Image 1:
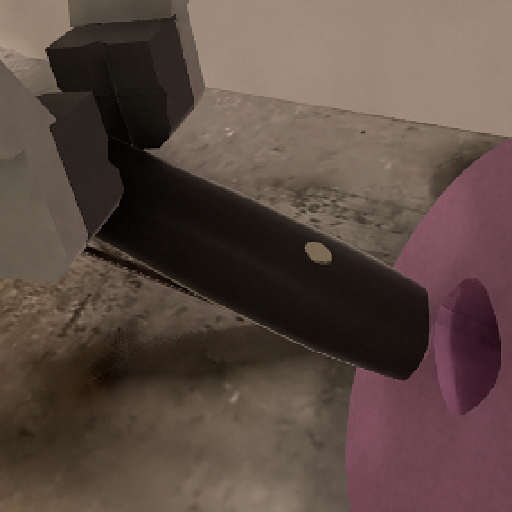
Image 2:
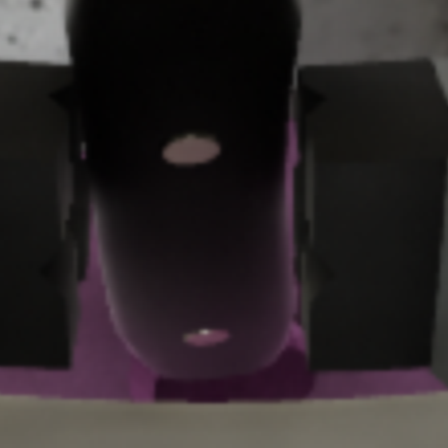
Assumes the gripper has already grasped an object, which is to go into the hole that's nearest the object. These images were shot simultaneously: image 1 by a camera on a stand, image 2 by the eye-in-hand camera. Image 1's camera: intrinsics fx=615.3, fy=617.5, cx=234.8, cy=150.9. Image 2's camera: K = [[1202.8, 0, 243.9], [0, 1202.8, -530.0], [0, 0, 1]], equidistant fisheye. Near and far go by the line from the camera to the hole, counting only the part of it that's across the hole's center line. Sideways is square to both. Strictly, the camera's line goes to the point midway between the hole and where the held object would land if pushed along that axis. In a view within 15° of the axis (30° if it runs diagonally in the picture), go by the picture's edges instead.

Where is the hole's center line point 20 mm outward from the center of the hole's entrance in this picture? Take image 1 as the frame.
(341, 286)

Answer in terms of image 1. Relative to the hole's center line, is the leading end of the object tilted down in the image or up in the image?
Down

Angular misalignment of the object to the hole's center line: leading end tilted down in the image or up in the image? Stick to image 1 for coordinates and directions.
Down

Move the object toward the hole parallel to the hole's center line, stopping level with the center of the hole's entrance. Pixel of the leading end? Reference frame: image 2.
(212, 354)

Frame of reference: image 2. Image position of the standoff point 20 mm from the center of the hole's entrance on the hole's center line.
(194, 329)

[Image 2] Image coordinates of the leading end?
(205, 343)

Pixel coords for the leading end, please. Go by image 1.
(423, 340)

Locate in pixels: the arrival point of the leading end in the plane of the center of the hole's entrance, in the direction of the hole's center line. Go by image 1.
(455, 354)

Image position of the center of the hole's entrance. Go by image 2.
(221, 371)

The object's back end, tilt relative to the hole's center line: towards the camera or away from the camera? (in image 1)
Away

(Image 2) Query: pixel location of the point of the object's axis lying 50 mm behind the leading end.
(197, 145)

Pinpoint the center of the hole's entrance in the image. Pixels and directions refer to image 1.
(464, 341)

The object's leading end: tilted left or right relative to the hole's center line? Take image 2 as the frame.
Left

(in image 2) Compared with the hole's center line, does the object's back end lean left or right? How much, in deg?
Right, 9 degrees
